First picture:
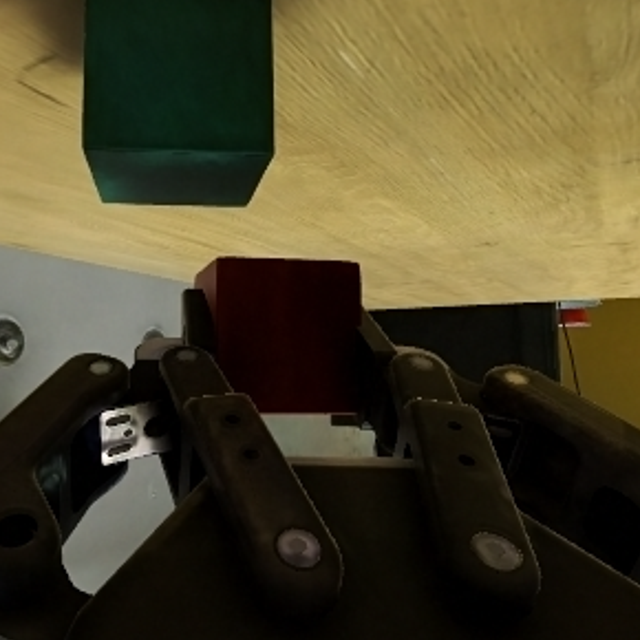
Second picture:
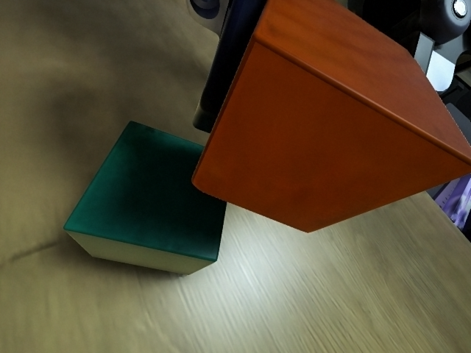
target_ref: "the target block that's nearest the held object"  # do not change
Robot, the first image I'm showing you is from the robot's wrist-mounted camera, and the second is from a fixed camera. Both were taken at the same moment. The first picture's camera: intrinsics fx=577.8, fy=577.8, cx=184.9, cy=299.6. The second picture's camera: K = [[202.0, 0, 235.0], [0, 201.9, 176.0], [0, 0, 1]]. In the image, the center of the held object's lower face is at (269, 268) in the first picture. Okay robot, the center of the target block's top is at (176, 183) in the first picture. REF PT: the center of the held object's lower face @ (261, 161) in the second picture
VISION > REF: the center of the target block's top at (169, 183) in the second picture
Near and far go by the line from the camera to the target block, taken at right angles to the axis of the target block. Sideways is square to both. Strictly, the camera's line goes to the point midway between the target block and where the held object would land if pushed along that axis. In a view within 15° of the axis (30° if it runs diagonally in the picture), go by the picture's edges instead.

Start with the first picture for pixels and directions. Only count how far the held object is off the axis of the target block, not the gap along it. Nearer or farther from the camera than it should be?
nearer
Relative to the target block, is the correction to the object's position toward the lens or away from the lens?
Away from the lens
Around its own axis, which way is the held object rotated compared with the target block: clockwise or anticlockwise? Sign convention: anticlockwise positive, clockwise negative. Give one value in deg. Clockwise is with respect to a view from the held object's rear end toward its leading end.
-5.4
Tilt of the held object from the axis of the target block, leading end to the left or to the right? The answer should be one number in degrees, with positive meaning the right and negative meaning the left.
0.2
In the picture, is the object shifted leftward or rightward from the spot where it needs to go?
It's shifted rightward.
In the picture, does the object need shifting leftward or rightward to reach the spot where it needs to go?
It needs shifting leftward.
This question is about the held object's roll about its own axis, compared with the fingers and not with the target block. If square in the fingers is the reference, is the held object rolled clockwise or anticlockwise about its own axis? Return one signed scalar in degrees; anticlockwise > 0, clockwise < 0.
-5.5
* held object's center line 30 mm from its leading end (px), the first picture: (269, 373)
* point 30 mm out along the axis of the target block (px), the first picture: (175, 283)
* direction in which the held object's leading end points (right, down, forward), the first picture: [0.01, -0.99, 0.10]
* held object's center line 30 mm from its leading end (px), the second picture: (325, 89)
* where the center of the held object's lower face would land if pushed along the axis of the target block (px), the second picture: (233, 193)
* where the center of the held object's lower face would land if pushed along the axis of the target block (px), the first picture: (268, 181)
